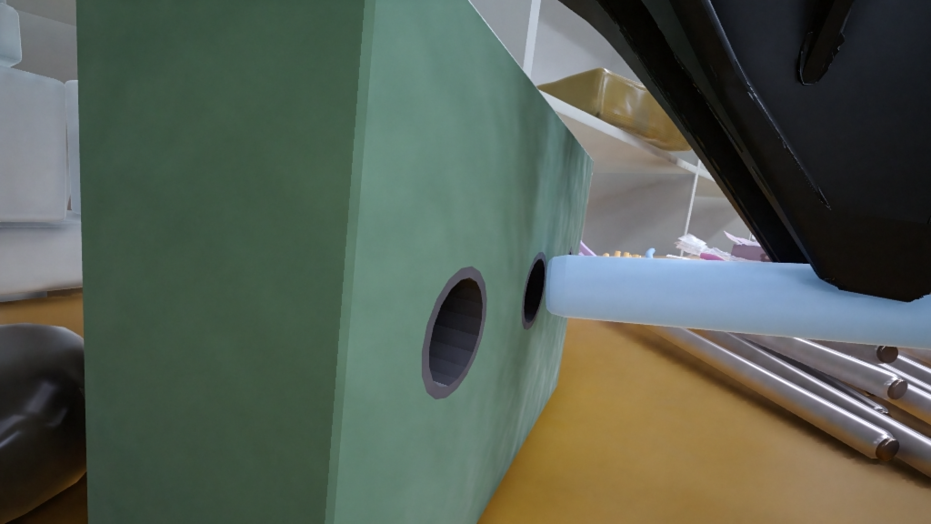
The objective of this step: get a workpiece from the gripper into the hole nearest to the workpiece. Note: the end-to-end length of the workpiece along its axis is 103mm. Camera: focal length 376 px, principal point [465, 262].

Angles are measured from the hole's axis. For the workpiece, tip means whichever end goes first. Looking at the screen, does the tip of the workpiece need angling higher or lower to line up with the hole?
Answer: Higher
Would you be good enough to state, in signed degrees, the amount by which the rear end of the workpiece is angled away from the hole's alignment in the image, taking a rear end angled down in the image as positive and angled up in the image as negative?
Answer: -8°
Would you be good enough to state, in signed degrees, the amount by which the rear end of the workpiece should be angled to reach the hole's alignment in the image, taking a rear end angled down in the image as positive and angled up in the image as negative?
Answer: +8°
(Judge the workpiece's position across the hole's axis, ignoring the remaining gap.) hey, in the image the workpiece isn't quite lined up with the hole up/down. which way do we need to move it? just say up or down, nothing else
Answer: down
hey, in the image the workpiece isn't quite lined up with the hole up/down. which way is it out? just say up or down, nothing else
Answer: up
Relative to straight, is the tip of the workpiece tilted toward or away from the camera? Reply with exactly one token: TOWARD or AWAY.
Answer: TOWARD
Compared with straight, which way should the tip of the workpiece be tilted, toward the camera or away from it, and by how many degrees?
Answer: Away from the camera, 7°
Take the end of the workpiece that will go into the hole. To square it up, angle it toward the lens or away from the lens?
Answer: Away from the lens
